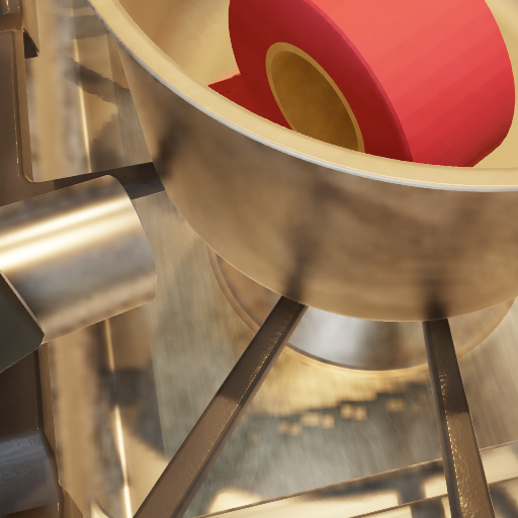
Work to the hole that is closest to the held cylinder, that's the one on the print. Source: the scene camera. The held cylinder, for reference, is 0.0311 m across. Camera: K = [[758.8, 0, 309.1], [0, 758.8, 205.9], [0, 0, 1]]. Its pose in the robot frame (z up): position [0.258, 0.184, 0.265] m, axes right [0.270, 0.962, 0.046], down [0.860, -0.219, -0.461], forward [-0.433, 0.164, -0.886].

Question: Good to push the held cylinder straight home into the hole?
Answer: Not yet. Tilt the held cylinder's back end 15 deg toward the bottom of the picture and 8 deg further from the camera, pivoting on its leading end. Then slide it straight in.
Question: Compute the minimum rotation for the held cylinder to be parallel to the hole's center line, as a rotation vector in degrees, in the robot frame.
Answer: [12, 6, 10]
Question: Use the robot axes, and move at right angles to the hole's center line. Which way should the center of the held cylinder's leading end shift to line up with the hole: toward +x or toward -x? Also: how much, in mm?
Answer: -x, 0.5 mm
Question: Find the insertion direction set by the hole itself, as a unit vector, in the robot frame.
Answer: [-0.42, 0.91, 0.00]
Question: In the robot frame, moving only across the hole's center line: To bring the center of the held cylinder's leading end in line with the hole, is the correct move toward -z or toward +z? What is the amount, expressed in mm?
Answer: +z, 0.2 mm
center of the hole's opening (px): (313, 110)
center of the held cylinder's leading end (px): (128, 238)
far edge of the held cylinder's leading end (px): (114, 245)
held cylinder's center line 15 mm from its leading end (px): (66, 260)
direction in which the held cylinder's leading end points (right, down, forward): [0.83, -0.31, 0.46]
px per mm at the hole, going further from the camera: 1.6
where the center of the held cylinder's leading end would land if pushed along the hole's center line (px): (314, 112)
